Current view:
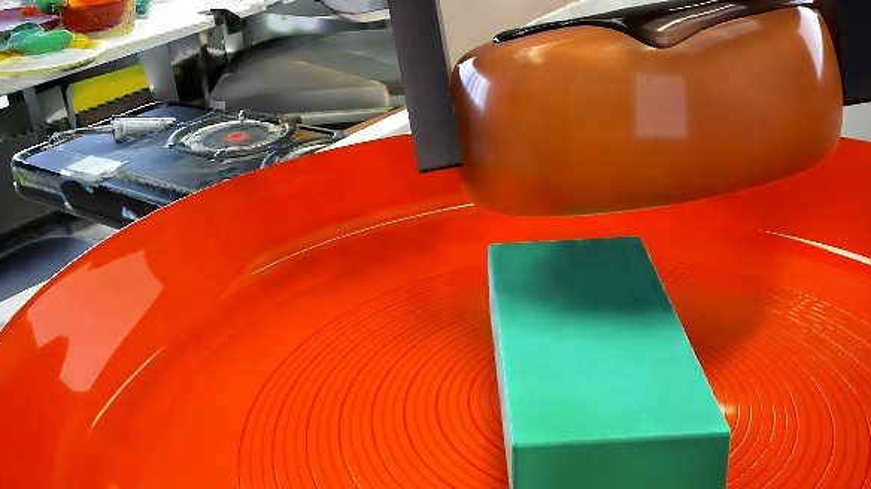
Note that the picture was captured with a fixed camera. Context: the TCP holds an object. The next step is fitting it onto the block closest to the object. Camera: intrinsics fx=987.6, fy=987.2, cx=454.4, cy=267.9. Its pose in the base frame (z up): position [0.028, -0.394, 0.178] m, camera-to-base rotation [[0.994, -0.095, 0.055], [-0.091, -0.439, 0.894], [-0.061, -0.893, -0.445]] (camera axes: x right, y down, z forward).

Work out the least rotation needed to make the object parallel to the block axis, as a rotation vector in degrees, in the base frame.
[14, 5, 0]

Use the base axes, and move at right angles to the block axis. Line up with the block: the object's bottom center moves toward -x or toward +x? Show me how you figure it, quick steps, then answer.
Move to the right ≈ -8.8 mm, along [0.97, -0.24, 0.00]
Move away from the viewer ≈ -19.5 mm, along [0.24, 0.97, 0.00]
x: -8.8 × 0.97 + -19.5 × 0.24 = -13.2 mm
Answer: -x

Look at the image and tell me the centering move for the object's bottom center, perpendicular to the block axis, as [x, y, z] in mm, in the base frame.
[-13.3, -16.8, 0.0]

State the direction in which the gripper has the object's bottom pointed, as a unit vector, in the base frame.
[0.09, -0.25, -0.96]

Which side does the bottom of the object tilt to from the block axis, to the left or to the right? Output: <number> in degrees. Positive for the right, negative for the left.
8

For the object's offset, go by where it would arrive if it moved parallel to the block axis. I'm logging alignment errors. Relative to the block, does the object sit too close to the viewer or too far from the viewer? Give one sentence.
It sits too far from the viewer.

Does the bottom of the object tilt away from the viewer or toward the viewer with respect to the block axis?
toward

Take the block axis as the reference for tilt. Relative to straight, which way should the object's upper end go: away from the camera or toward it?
Its upper end should go toward the camera.

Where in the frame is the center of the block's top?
(587,318)

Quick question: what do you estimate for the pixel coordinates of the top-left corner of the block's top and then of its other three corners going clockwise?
(485,241), (641,230), (735,429), (510,444)

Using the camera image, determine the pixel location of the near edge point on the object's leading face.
(644,212)

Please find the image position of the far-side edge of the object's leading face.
(647,154)

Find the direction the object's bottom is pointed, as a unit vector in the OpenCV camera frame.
[0.17, 0.96, 0.21]

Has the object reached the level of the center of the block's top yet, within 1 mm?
no

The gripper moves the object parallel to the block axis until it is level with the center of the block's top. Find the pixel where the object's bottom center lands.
(644,262)
